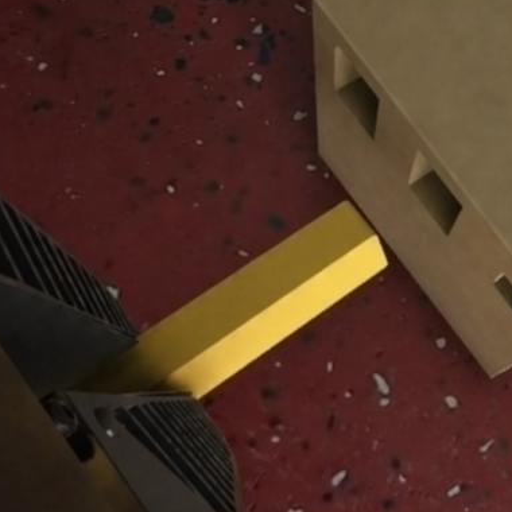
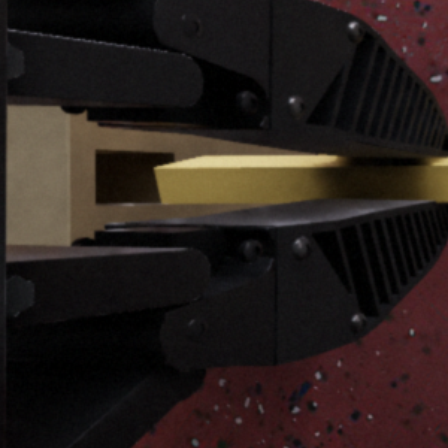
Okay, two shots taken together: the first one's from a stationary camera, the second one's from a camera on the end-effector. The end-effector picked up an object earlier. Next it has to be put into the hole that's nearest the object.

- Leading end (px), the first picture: [368, 233]
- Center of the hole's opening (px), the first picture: [433, 195]
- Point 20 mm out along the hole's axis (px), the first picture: [343, 254]
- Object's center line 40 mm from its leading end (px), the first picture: [162, 373]
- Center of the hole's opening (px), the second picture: [137, 178]
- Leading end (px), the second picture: [181, 179]
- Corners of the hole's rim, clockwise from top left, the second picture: [95, 149], [174, 153], [174, 204], [95, 206]
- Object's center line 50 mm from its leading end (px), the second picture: [383, 177]
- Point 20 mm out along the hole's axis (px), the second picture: [208, 177]
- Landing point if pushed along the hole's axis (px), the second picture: [129, 179]
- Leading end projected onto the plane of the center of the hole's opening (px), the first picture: [433, 190]
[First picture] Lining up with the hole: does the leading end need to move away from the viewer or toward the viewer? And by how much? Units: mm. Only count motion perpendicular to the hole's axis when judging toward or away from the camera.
Away, 1.6 mm
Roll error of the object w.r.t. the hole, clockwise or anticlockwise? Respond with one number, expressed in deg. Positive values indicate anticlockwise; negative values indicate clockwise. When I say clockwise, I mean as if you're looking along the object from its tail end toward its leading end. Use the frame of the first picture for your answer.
13
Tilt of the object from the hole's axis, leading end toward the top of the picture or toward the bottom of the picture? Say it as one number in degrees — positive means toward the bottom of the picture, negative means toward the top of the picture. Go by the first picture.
-1
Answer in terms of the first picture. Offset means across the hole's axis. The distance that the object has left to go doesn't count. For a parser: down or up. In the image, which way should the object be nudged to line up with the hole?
down
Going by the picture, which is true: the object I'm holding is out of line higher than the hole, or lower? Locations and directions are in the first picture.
higher
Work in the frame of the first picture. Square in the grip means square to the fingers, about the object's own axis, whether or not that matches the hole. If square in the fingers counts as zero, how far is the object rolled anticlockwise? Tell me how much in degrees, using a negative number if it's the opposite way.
13
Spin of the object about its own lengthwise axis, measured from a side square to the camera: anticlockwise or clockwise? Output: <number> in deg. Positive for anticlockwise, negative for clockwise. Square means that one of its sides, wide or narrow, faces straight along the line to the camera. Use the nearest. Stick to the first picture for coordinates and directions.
25
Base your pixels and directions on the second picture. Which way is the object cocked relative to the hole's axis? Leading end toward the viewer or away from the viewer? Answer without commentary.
Toward
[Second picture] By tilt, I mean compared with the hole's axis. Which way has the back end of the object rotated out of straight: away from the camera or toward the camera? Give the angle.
Away from the camera, 5°
